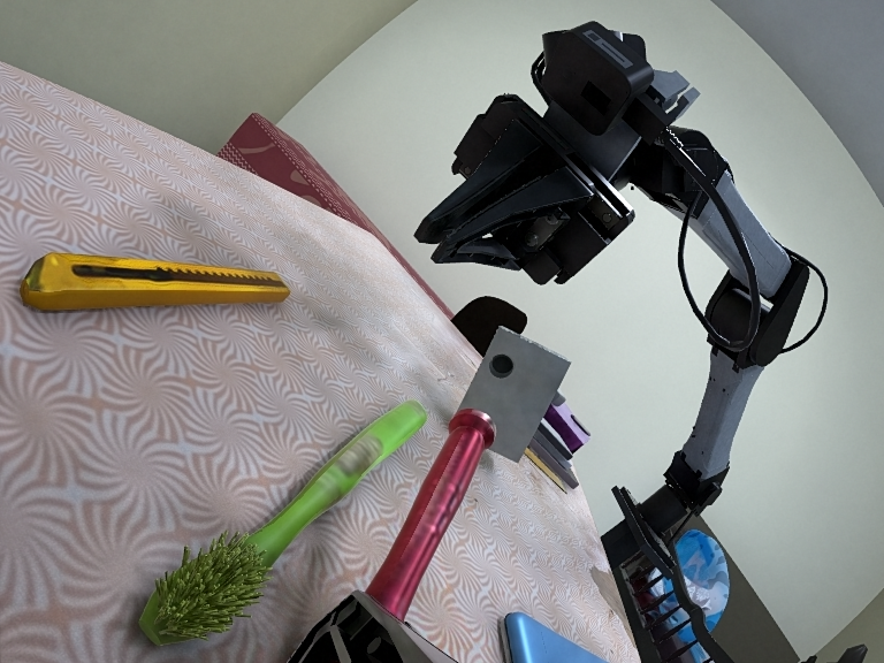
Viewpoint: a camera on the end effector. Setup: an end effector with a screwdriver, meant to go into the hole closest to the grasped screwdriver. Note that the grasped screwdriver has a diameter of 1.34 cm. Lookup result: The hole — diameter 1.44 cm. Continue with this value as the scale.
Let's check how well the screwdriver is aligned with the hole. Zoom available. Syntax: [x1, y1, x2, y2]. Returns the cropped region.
[370, 320, 590, 540]
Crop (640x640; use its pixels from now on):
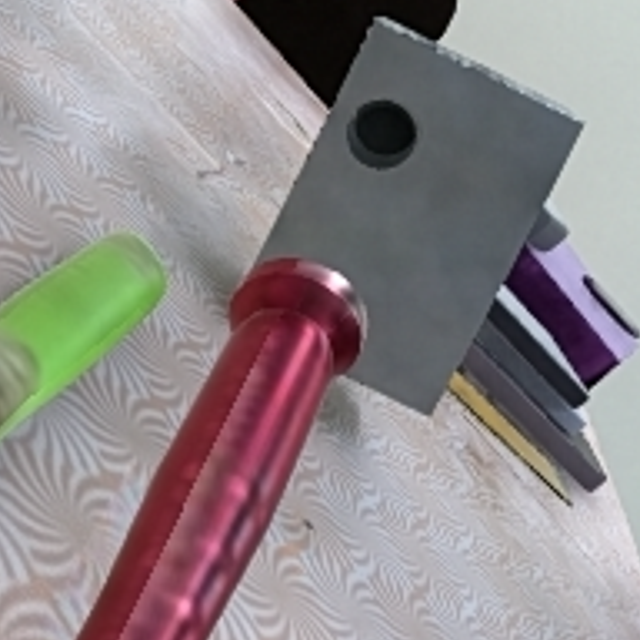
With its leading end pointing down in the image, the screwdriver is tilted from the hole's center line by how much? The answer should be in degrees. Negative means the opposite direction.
-23
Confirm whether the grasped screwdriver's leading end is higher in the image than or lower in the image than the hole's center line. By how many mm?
Lower, 2.6 mm
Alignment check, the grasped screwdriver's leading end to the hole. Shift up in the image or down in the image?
Up
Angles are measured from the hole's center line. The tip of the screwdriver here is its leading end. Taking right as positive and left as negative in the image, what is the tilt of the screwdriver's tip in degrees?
10°
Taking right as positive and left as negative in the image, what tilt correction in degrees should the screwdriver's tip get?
-10°
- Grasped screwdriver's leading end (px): (304, 308)
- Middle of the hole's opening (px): (381, 134)
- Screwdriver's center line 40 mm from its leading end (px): (155, 613)
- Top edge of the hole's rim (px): (381, 99)
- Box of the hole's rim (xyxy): [346, 99, 416, 169]
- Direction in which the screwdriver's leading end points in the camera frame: [0.34, -0.42, 0.84]
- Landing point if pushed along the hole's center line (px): (376, 147)
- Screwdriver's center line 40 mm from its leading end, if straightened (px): (240, 444)
